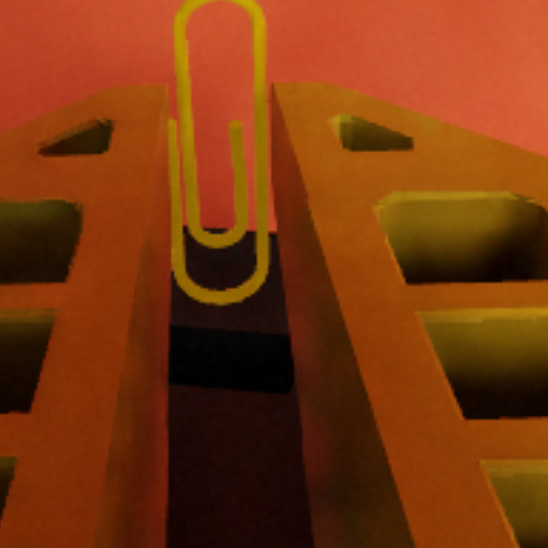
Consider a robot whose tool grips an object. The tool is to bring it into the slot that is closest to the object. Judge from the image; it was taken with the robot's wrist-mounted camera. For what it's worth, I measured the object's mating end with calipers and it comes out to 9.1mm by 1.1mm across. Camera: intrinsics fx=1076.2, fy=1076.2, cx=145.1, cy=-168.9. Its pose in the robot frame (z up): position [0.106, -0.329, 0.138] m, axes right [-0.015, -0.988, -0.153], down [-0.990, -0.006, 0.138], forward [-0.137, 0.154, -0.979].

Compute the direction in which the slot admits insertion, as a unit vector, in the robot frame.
[-0.91, 0.01, -0.41]
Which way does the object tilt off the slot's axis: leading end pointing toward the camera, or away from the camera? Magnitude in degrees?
toward, 8 deg
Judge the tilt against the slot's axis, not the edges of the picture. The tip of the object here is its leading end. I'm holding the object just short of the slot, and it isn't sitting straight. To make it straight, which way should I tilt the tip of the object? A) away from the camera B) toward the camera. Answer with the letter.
A
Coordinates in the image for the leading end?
(222, 302)
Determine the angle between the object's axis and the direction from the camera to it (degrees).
42 deg
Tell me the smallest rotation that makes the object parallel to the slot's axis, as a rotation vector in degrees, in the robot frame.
[0, -8, -1]
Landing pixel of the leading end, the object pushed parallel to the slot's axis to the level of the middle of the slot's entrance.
(226, 377)
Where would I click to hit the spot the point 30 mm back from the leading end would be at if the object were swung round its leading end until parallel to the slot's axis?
(209, 71)
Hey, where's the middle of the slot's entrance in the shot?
(225, 358)
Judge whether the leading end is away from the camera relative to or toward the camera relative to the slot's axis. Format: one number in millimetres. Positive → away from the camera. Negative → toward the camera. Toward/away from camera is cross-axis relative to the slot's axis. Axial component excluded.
-1.9
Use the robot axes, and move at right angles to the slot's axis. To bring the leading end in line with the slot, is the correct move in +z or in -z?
-z
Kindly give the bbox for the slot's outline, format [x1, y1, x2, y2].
[152, 324, 297, 395]
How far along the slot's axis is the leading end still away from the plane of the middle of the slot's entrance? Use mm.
12.3 mm
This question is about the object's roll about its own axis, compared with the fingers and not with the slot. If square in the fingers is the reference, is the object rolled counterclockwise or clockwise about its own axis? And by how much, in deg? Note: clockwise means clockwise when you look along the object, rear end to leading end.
counterclockwise, 2 deg
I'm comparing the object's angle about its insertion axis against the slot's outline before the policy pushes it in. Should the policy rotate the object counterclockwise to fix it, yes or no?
No.
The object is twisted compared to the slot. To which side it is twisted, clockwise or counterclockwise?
Counterclockwise
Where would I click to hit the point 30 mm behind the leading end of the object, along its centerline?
(208, 38)
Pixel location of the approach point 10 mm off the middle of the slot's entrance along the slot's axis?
(222, 298)
